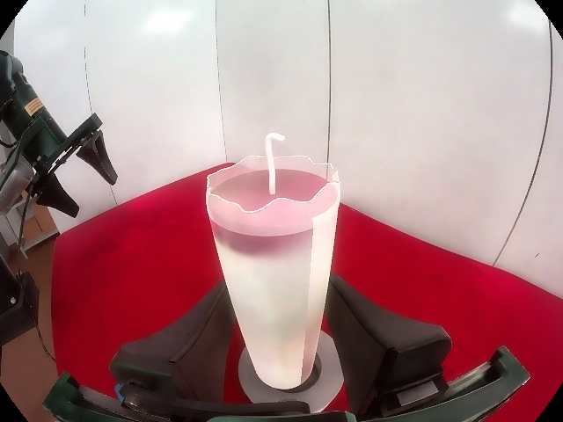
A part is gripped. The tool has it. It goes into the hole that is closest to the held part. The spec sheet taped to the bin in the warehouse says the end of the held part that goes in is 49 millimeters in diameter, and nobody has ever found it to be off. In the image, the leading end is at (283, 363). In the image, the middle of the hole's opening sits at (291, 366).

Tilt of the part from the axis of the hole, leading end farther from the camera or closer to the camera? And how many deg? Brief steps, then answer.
Leading end at (283, 363)
50 mm back along its center line: (281, 337)
If it were straight, that would be at (282, 339)
The difference has a component of 1.8 px farther from the camera
At about 1.28 px/mm, that's 1.8 / 1.28 = 1.4 mm
Its top leans asin(1.4 / 50) = 2° that way, so its leading end points closer to the camera
Answer: Closer, 2 deg
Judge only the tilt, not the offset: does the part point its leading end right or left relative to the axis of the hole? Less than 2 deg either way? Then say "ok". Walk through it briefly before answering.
Leading end at (283, 363)
50 mm back along its center line: (281, 337)
If it were straight, that would be at (282, 339)
The difference has a component of 0.2 px left
At about 1.51 px/mm, that's 0.2 / 1.51 = 0.1 mm
Its top leans asin(0.1 / 50) = 0° that way
Answer: ok
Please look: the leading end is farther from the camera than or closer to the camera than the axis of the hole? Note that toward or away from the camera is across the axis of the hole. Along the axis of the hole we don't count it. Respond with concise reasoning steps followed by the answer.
Leading end at (283, 363), hole at (291, 366)
Gap along the axis ≈ 0.8 mm
Pushed straight in, it lands at (283, 363)
Its miss has a component of 2.6 px farther from the camera
Scale that way ≈ 1.04 px/mm
Offset = 2.6 / 1.04 = 2.5 mm
Answer: Farther
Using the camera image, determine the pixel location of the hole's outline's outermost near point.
(292, 393)
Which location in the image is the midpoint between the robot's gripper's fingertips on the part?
(278, 291)
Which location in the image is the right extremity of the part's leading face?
(312, 362)
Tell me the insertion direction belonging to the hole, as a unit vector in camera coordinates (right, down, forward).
[0.03, 0.85, 0.52]
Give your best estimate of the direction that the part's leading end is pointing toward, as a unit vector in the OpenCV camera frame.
[0.03, 0.87, 0.50]
